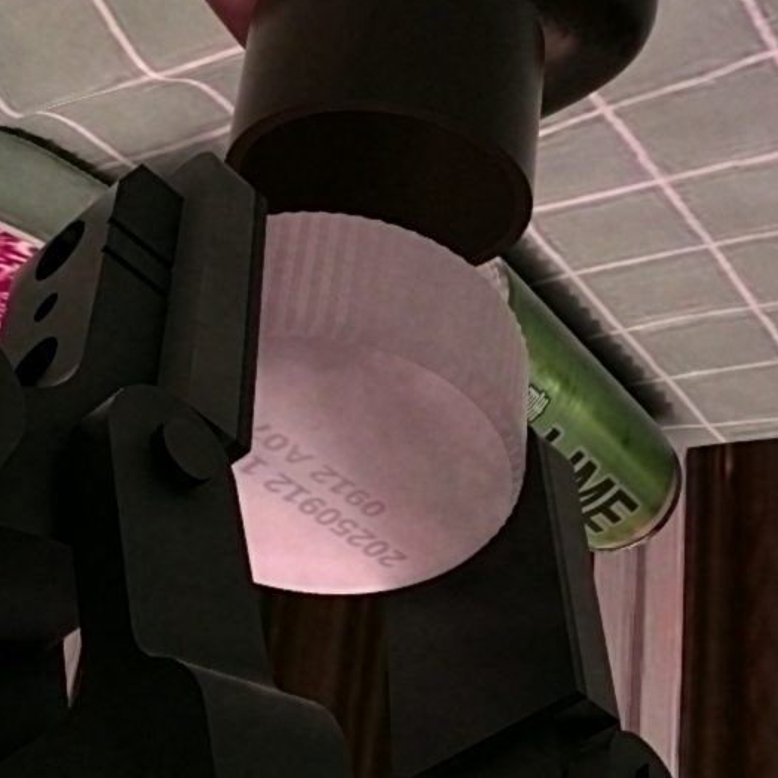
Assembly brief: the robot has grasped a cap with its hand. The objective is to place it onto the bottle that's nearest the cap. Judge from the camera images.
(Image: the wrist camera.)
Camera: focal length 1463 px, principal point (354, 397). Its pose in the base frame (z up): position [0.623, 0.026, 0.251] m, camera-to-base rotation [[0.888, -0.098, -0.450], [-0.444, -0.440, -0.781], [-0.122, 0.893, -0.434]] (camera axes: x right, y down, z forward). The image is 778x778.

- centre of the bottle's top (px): (376, 198)
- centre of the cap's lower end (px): (328, 363)
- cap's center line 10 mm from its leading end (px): (318, 434)
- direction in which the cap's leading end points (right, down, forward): [0.09, -0.73, 0.68]
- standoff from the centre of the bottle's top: 21.0 mm
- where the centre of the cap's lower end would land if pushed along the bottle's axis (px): (353, 195)
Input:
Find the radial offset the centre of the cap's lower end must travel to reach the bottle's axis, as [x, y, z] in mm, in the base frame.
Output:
[2.4, -1.1, 0.0]
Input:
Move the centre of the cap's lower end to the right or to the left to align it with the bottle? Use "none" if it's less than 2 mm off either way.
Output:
right
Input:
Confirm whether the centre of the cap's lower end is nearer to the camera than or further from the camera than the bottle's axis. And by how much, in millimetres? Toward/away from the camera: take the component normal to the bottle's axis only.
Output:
0.3 mm further
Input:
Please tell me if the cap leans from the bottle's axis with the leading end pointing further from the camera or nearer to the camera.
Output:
further
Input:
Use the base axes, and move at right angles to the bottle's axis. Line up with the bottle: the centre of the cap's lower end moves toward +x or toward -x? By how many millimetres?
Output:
2.4 mm +x
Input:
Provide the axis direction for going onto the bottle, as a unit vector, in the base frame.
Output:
[0.00, 0.00, -1.00]
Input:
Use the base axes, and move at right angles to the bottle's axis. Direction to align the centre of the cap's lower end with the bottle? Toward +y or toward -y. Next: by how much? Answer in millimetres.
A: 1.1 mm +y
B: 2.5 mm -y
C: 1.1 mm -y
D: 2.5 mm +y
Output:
C
